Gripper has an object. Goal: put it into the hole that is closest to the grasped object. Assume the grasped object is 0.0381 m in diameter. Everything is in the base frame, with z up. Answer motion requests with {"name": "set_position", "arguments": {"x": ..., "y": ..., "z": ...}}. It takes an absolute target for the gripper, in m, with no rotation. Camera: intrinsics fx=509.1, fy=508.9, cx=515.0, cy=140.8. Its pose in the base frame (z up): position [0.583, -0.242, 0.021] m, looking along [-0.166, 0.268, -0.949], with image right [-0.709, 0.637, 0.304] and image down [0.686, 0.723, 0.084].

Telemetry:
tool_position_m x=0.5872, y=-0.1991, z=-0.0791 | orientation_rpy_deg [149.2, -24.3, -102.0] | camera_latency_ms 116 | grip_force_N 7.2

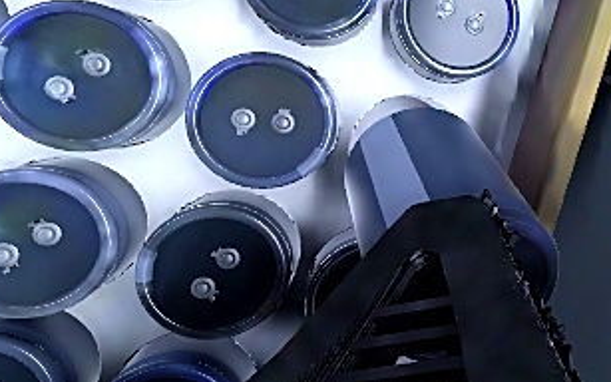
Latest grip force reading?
7.2 N
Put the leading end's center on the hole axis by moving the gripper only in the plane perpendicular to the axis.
{"name": "set_position", "arguments": {"x": 0.5853, "y": -0.1982, "z": -0.0791}}
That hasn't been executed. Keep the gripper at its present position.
{"name": "set_position", "arguments": {"x": 0.5872, "y": -0.1991, "z": -0.0791}}
